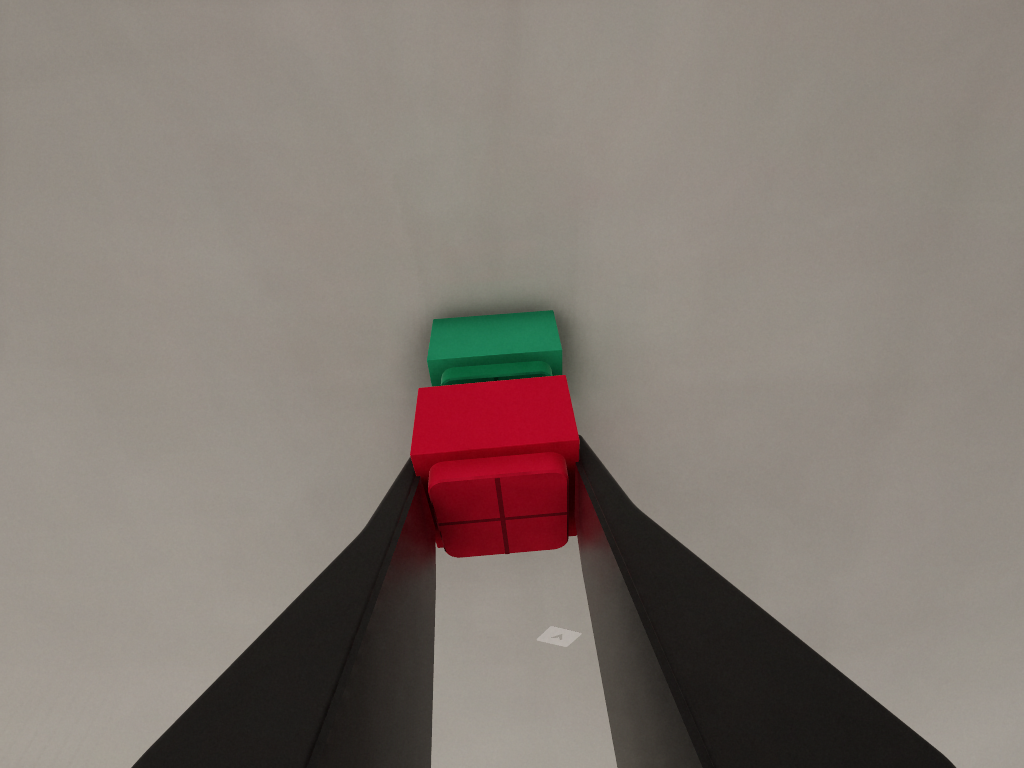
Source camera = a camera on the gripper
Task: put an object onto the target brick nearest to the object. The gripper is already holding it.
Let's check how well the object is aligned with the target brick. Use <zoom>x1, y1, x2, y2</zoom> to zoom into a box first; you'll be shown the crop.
<zoom>350, 280, 590, 520</zoom>
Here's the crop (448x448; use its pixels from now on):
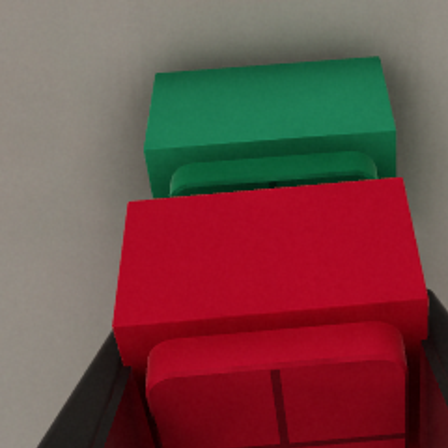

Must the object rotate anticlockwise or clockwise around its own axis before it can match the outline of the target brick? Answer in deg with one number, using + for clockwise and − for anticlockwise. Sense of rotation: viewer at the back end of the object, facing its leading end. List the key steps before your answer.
Across its leading end, its midline runs from (150, 295) to (403, 273)
Matched to the target brick, that would run from (150, 294) to (403, 274)
So it's rolled about 1° anticlockwise
Answer: 1

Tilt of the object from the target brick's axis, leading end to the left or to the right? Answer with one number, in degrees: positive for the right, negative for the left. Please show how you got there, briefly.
Leading end at (276, 284)
20 mm back along its center line: (283, 415)
If it were straight, that would be at (281, 408)
The difference has a component of 1.9 px to the right
At about 9.15 px/mm, that's 1.9 / 9.15 = 0.2 mm
Its back end leans asin(0.2 / 20) = 1° that way, so its leading end points to the left
Answer: -1

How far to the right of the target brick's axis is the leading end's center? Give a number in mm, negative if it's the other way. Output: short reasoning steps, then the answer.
Leading end at (276, 284), target brick at (280, 260)
Gap along the axis ≈ 5.6 mm
Pushed straight on, it lands at (275, 255)
Its miss has a component of 4.5 px to the left
Scale that way ≈ 7.67 px/mm
Offset = 4.5 / 7.67 = 0.6 mm
Answer: -0.6

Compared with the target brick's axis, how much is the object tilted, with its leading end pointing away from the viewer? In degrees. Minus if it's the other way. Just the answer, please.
-4

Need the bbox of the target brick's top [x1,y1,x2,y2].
[163, 170, 383, 340]

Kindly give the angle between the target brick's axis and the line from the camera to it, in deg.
41

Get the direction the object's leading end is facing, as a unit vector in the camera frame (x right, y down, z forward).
[-0.06, -0.65, 0.76]
